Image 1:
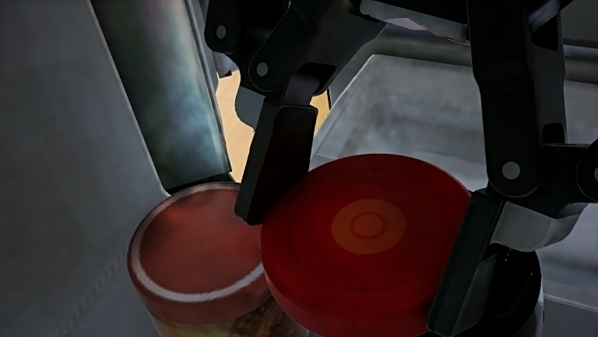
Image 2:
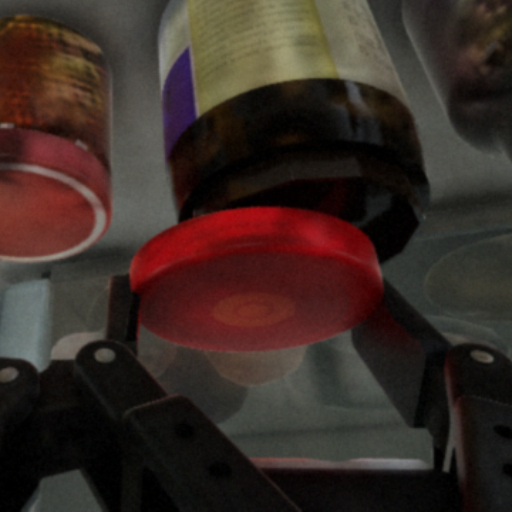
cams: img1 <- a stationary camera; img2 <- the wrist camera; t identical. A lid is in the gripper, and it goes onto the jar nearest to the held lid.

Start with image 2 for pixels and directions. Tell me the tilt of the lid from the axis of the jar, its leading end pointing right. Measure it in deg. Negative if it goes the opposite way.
1
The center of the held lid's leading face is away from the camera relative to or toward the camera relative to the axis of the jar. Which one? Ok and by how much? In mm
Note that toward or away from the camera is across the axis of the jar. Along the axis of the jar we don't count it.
6.7 mm away
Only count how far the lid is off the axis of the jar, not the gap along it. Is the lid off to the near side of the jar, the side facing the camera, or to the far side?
far
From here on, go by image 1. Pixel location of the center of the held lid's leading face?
(371, 250)
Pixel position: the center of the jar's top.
(429, 251)
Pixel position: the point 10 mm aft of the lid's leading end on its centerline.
(368, 227)
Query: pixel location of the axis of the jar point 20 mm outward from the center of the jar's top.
(428, 204)
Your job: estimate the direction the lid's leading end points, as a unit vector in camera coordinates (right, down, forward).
[0.16, 0.73, 0.67]
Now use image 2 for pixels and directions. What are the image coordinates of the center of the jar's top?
(304, 242)
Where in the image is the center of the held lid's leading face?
(248, 271)
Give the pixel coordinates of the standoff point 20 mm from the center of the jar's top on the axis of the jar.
(321, 316)
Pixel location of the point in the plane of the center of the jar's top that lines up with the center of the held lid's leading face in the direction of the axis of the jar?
(247, 263)
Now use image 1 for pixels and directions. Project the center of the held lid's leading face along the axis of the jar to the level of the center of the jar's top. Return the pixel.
(372, 256)
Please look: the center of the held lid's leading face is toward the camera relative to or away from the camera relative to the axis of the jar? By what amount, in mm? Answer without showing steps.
1.2 mm toward
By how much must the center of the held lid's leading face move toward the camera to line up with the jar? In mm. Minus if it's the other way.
-1.2
